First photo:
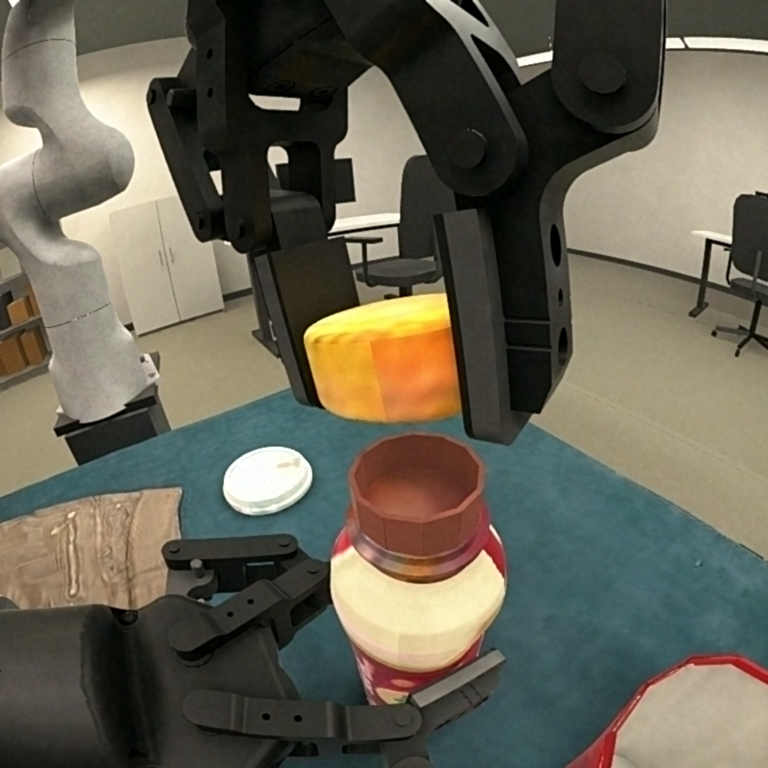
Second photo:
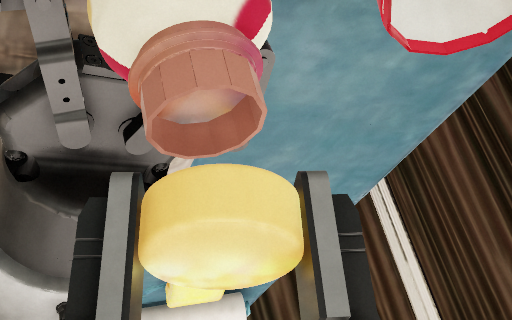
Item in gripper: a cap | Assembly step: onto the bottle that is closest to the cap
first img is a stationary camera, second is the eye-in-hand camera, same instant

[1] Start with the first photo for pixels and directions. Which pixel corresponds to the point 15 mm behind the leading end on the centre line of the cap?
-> (400, 316)
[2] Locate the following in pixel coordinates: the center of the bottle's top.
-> (416, 470)
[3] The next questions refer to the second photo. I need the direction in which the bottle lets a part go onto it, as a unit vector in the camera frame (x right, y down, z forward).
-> [-0.21, -0.84, 0.51]
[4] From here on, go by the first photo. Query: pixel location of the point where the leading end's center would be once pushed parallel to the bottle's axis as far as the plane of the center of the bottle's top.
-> (416, 469)
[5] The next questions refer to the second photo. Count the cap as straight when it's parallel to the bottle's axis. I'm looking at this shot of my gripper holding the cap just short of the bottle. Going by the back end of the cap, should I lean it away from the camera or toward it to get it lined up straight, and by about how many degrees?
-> Away from the camera, 2°
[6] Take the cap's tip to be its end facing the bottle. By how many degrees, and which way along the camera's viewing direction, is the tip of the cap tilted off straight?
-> 2° away from the camera
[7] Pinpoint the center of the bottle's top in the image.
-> (207, 125)
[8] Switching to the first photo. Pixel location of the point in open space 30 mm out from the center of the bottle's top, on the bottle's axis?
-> (411, 356)
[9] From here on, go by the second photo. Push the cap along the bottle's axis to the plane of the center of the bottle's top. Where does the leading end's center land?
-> (206, 125)
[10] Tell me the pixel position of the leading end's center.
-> (222, 200)
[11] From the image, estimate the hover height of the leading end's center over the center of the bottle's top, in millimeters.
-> 23 mm
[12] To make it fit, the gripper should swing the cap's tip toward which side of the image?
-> Left
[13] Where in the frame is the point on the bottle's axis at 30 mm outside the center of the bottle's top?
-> (228, 225)
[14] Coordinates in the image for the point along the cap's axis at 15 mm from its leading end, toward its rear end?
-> (223, 256)
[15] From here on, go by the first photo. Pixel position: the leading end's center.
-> (413, 385)
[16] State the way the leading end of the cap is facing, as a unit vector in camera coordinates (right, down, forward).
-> [0.19, 0.92, 0.36]
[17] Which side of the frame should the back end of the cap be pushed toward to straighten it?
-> Right
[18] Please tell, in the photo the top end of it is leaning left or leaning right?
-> left
